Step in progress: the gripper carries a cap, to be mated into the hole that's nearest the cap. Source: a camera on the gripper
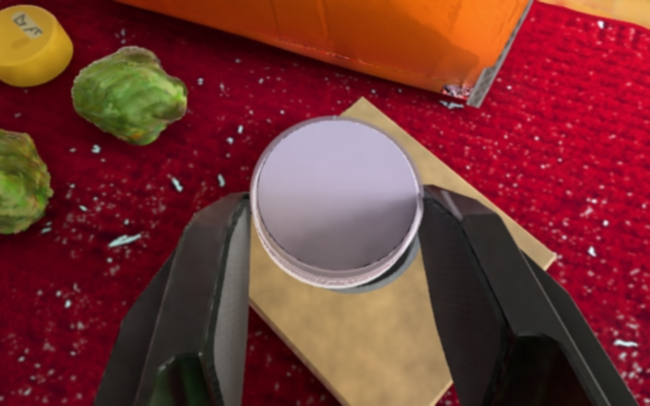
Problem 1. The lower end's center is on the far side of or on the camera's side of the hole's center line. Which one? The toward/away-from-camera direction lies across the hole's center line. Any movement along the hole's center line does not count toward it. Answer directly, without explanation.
camera's side

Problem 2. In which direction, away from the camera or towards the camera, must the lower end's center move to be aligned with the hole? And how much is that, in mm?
9.2 mm away

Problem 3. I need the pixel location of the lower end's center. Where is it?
x=334, y=210

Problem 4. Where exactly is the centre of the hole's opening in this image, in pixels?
x=349, y=220

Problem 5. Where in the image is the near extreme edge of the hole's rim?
x=339, y=286

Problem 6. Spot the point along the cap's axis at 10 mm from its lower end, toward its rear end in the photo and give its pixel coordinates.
x=336, y=196

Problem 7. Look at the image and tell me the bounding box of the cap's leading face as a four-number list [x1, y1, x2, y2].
[255, 140, 412, 289]

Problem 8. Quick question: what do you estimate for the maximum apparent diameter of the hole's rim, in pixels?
134

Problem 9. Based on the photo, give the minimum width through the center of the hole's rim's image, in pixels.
124

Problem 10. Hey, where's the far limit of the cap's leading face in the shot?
x=346, y=141

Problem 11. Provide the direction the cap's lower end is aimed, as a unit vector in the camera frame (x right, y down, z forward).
[-0.04, 0.34, 0.94]

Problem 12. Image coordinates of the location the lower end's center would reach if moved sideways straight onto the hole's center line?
x=358, y=180

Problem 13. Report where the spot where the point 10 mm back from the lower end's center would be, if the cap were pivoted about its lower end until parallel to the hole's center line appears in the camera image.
x=336, y=193

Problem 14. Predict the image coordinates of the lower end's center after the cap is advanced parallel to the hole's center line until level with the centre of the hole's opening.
x=329, y=246
